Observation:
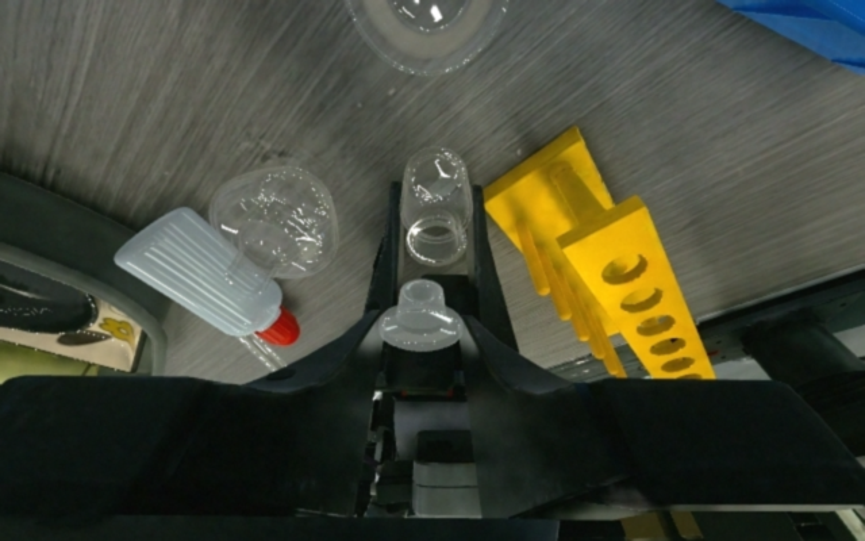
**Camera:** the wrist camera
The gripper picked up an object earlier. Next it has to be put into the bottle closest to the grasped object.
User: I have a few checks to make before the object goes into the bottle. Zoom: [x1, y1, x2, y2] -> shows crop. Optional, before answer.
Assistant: [340, 200, 510, 370]
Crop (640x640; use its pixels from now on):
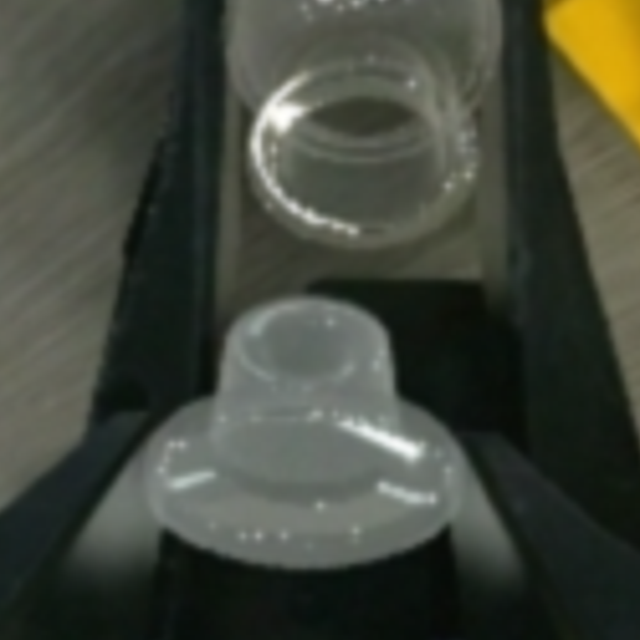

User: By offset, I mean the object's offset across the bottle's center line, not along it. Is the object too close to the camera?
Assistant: No.

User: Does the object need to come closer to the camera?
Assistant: Yes.

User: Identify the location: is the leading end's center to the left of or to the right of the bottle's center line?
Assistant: Left

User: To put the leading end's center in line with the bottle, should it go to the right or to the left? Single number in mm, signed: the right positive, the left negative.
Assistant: +7

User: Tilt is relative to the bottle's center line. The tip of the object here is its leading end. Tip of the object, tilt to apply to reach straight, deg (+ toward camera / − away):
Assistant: -5°

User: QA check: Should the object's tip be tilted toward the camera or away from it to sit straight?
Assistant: The tip should be tilted 5° away from the camera.
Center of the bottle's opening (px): (362, 167)
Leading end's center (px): (307, 346)
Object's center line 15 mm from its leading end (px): (305, 444)
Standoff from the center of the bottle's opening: 26 mm
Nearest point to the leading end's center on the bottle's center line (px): (363, 296)
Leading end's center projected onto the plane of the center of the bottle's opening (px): (313, 217)
